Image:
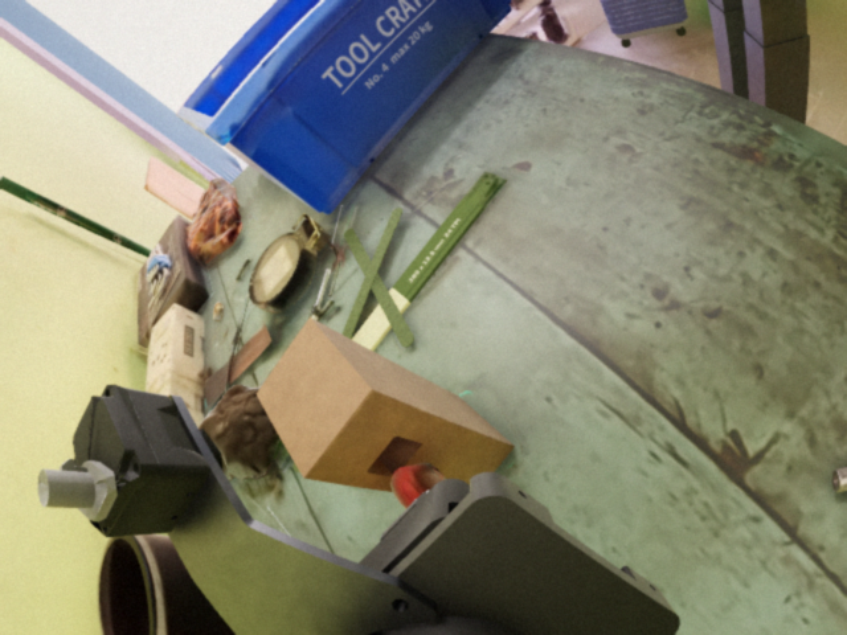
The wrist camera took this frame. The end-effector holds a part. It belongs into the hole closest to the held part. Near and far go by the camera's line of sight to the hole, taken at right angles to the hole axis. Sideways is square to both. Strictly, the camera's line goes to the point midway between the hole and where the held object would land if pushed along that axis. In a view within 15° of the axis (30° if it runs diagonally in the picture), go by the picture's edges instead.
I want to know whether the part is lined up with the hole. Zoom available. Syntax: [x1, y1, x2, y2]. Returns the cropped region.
[290, 390, 430, 530]
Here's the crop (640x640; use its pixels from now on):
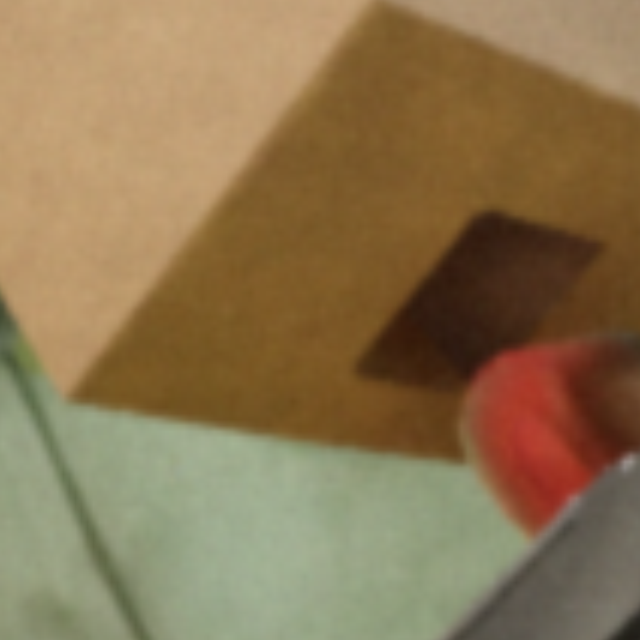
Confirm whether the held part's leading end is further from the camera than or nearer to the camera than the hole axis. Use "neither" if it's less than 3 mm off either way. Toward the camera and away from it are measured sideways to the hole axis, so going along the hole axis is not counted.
Further
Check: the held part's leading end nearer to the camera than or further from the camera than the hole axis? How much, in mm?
Further, 6.5 mm
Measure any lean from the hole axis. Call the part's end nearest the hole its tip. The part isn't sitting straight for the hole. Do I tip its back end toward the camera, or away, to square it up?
Toward
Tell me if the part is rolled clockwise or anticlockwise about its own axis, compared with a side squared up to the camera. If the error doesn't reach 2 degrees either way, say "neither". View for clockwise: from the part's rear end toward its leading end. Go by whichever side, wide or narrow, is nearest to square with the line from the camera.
Anticlockwise
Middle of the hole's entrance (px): x=480, y=308
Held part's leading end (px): x=523, y=364
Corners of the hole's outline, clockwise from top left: x=481, y=206, x=606, y=244, x=479, y=398, x=346, y=374
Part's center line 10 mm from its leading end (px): x=585, y=435
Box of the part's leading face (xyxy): [446, 321, 596, 409]
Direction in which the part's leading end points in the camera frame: [-0.63, -0.55, 0.55]
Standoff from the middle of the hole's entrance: 4.4 mm
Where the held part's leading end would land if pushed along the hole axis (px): x=498, y=335
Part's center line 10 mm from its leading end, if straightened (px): x=580, y=431
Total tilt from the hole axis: 8.8 degrees
